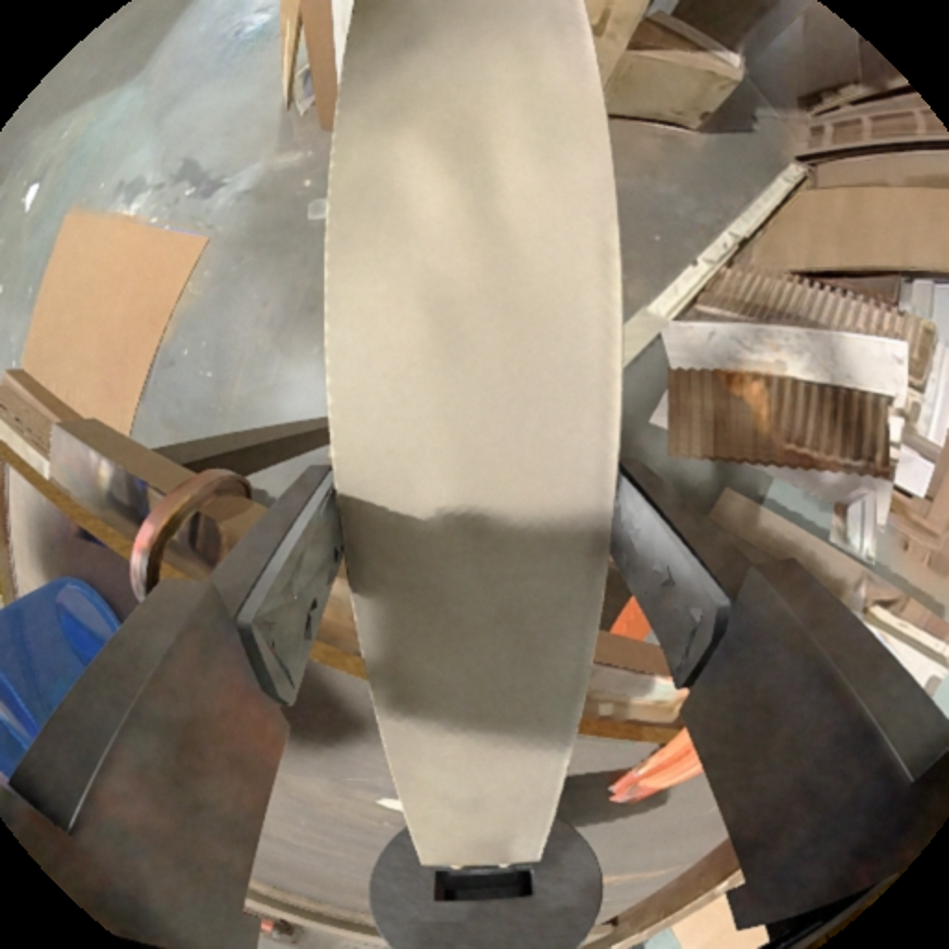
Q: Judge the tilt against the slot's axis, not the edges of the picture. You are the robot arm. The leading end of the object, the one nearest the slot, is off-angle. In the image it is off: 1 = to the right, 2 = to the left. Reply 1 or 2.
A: 2
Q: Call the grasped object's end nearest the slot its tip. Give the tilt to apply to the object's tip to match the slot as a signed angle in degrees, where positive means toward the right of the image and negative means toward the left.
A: +4°
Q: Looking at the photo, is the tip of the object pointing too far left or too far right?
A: It's pointing too far left.
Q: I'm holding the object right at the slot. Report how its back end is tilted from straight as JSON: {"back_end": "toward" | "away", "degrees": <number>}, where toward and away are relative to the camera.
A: {"back_end": "toward", "degrees": 5}
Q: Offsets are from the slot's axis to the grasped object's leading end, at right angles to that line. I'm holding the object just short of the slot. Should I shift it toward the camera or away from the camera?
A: I should shift it away from the camera.
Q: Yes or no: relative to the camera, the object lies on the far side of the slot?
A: No
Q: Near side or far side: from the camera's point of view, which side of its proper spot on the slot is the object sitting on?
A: Near side
